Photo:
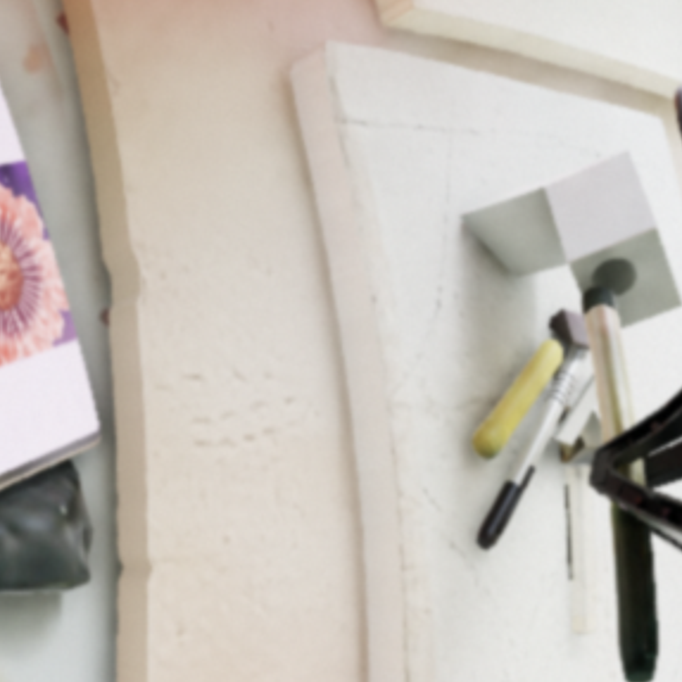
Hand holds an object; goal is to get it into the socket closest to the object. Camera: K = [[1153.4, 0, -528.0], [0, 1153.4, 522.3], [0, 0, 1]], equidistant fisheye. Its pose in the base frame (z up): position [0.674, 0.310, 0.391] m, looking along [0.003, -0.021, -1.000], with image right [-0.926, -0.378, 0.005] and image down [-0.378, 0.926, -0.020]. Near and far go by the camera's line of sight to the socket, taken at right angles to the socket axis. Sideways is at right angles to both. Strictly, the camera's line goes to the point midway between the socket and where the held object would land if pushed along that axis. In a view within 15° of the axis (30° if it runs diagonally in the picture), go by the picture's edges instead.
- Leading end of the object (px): [596, 295]
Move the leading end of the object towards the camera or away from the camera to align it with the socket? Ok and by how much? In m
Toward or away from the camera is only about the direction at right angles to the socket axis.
Towards, 0.001 m
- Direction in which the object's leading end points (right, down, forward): [0.38, -0.86, 0.35]
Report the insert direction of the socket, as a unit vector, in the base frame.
[0.00, -0.92, -0.39]
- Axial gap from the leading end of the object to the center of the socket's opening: 0.004 m
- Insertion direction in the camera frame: [0.35, -0.84, 0.41]
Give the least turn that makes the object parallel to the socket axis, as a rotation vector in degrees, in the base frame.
[3, -1, 1]
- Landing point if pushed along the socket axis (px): [594, 287]
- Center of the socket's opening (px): [614, 277]
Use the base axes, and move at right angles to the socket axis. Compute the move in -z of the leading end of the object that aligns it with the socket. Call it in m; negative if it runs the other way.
-0.009
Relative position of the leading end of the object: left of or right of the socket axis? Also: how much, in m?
Left, 0.010 m
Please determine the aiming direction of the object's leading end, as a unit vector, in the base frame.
[-0.03, -0.94, -0.33]
